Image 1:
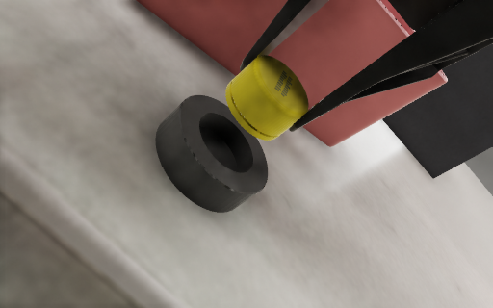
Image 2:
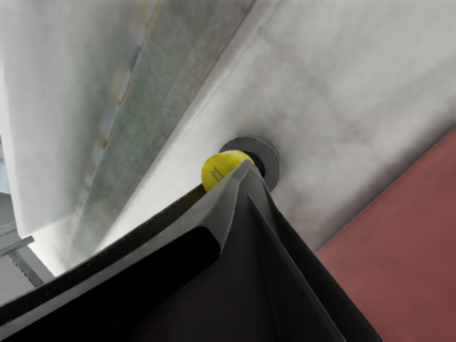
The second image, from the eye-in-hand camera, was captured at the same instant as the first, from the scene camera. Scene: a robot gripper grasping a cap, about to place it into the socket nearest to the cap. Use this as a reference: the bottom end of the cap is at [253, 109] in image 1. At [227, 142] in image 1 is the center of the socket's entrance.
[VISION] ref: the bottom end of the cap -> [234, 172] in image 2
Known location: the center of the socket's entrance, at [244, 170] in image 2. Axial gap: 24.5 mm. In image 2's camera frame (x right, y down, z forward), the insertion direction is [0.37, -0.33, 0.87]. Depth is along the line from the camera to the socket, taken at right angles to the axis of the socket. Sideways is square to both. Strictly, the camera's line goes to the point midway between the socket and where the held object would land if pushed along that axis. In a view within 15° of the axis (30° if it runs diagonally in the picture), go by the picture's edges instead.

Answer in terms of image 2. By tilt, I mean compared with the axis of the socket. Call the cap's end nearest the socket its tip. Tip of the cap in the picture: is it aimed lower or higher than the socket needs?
lower
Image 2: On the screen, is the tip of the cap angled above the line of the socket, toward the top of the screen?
No
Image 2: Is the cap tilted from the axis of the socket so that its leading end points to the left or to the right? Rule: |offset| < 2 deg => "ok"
Right
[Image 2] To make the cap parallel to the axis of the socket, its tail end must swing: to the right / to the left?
Right
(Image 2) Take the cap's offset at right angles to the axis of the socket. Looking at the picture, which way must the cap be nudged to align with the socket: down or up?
Down
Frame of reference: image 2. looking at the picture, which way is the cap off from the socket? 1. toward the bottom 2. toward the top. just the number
2
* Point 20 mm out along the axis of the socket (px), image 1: [256, 118]
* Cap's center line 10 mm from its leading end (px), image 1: [269, 96]
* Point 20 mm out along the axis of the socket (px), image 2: [237, 179]
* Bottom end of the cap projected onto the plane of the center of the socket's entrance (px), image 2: [244, 163]
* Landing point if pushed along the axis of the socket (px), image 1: [217, 140]
